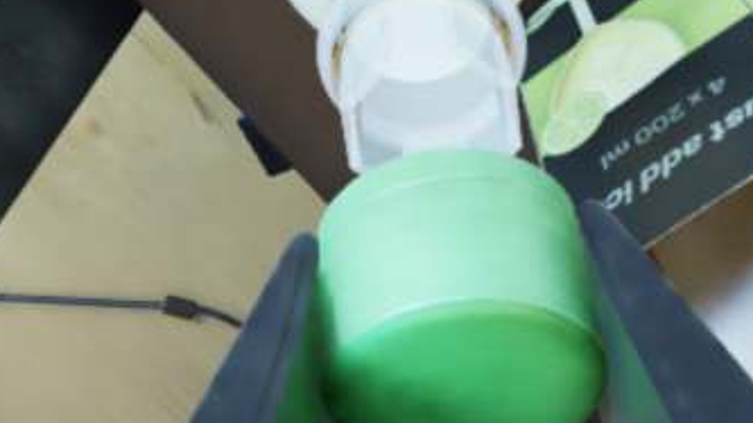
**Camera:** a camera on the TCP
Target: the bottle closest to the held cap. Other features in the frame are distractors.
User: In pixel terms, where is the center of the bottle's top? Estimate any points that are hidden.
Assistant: (431, 126)
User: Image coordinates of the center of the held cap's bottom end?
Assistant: (447, 240)
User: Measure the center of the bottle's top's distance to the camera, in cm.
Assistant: 11.4 cm
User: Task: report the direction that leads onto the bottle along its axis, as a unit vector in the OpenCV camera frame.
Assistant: [-0.02, -0.37, 0.93]
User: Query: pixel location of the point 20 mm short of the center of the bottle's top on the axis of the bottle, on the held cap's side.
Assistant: (445, 237)
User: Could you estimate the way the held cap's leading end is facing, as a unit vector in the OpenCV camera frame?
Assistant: [-0.05, -0.57, 0.82]
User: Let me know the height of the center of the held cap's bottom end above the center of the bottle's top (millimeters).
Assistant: 14.3 mm
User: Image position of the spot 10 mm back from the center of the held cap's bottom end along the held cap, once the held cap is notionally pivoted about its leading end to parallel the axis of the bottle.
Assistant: (456, 309)
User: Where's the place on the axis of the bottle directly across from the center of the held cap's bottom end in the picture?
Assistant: (441, 201)
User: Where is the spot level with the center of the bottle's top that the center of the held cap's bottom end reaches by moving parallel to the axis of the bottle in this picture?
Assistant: (437, 161)
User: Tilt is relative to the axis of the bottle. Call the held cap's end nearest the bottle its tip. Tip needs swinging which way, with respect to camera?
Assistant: Away from the camera.
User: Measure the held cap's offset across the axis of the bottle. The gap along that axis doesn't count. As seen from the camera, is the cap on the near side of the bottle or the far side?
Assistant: far
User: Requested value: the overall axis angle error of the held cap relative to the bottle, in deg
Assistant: 14°
